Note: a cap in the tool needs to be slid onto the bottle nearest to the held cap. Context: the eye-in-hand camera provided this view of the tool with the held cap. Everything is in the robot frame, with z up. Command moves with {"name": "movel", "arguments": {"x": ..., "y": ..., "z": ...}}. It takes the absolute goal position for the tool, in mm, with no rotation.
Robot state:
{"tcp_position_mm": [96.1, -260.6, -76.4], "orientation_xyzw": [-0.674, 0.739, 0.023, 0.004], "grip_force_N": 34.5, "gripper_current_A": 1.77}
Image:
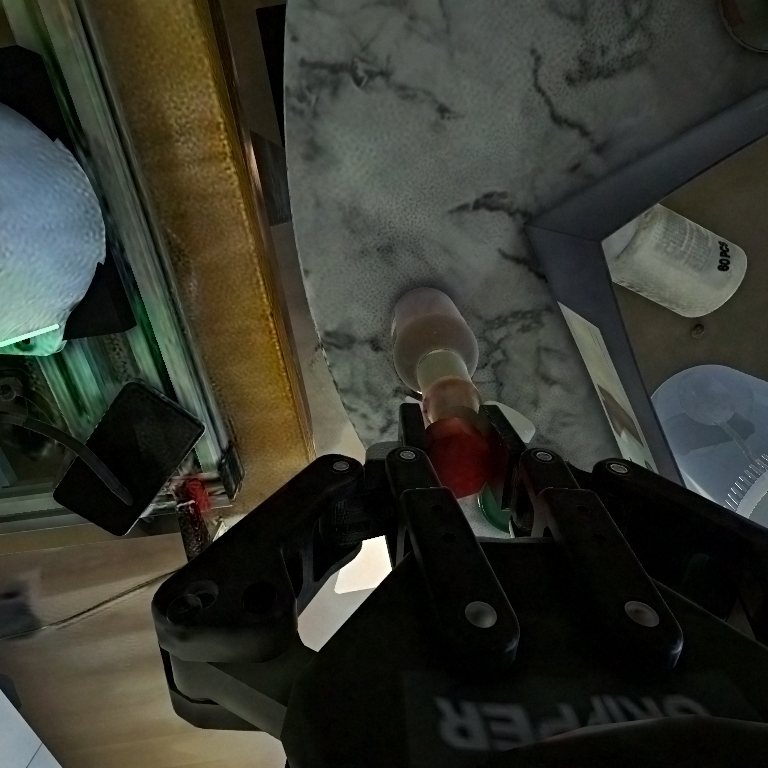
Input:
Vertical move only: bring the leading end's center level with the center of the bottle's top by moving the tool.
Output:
{"name": "movel", "arguments": {"x": 96.1, "y": -260.6, "z": -94.8}}
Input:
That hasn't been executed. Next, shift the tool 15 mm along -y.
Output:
{"name": "movel", "arguments": {"x": 96.1, "y": -275.6, "z": -76.4}}
